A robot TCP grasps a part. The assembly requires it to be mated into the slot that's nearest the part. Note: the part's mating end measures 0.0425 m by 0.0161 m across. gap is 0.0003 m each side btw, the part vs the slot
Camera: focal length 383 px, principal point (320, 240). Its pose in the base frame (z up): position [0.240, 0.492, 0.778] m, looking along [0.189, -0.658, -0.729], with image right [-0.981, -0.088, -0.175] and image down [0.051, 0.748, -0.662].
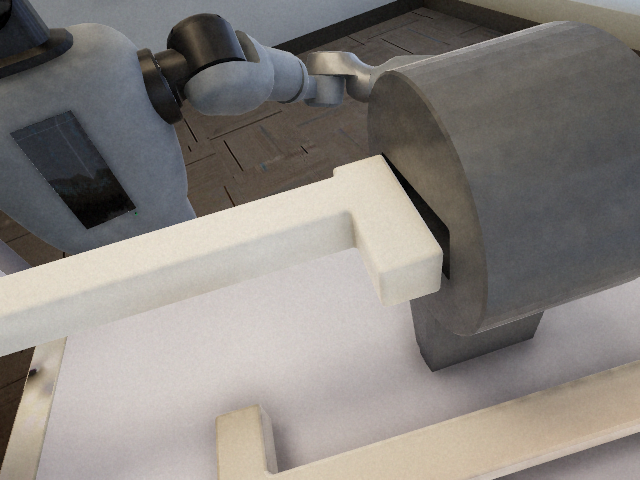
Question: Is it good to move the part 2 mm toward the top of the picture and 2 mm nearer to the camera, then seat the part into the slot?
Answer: No. Roll the part 8.3° anticlockwise, as seen from its back end. Then make that move, and guide it straight in.
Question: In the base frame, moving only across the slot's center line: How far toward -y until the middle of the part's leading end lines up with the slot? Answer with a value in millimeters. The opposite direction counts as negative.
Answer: 0
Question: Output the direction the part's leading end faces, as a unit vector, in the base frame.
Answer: [-0.95, -0.32, 0.00]
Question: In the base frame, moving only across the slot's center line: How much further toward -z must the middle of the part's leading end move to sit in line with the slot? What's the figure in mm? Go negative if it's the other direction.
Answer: -2
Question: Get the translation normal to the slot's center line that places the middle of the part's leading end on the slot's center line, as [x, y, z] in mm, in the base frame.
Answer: [0.0, -0.1, 2.5]
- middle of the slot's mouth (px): (411, 208)
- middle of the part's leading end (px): (409, 216)
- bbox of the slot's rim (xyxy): [381, 150, 449, 281]
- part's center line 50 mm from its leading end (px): (237, 268)
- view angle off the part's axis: 74.6°
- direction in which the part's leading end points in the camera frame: [0.96, -0.29, 0.03]
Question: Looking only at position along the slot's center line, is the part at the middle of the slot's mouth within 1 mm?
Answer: yes
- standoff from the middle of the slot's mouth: 1 mm
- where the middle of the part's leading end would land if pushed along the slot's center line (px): (411, 215)
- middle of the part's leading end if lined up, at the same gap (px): (409, 209)
